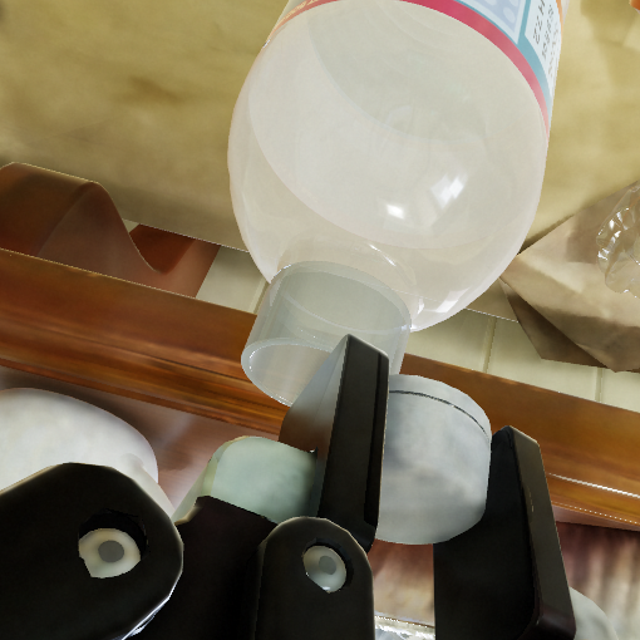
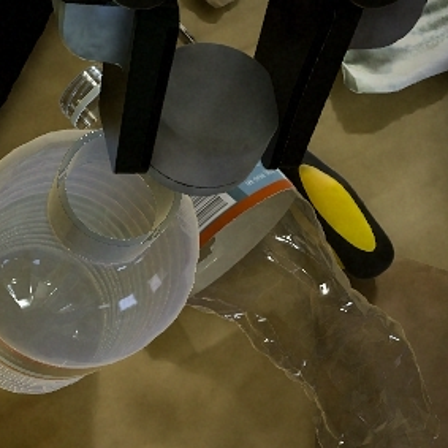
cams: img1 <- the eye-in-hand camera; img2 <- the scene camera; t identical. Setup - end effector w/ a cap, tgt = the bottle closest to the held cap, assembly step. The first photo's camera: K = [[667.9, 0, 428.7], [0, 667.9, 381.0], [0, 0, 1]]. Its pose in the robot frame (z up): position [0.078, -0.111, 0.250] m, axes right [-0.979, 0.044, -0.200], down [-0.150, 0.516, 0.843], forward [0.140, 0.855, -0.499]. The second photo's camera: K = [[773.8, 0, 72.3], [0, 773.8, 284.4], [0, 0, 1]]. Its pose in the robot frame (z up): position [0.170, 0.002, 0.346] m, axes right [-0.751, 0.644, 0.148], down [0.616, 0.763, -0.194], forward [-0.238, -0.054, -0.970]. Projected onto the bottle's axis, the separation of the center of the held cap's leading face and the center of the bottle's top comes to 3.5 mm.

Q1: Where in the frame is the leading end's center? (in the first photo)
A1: (411, 426)

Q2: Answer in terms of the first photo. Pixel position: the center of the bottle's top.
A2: (316, 384)

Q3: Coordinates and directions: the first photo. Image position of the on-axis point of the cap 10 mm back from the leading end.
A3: (402, 476)

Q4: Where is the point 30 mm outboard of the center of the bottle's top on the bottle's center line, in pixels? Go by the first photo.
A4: (257, 558)

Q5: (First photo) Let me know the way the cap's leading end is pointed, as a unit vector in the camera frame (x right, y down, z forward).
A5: [0.12, -0.75, 0.65]

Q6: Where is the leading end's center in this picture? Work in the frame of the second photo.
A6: (194, 140)

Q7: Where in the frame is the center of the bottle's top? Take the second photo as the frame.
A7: (121, 185)

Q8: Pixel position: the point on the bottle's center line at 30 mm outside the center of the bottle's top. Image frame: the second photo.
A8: (159, 127)

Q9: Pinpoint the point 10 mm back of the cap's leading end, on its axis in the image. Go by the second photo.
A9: (207, 112)

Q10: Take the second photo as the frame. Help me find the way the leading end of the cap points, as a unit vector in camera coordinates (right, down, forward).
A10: [-0.10, 0.38, 0.92]

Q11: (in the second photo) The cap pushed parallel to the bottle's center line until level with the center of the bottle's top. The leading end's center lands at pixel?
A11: (189, 147)

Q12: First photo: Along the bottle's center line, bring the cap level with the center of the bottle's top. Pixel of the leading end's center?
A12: (415, 407)

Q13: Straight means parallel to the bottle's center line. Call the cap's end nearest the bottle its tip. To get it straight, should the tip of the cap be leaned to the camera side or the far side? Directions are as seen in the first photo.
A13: Lean it 11° to the camera side.

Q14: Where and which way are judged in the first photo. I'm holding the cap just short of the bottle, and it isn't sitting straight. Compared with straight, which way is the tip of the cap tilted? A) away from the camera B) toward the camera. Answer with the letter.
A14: A

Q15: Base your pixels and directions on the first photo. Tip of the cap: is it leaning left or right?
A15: Left.

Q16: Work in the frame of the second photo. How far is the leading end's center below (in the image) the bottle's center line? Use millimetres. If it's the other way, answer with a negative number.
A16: -9.0
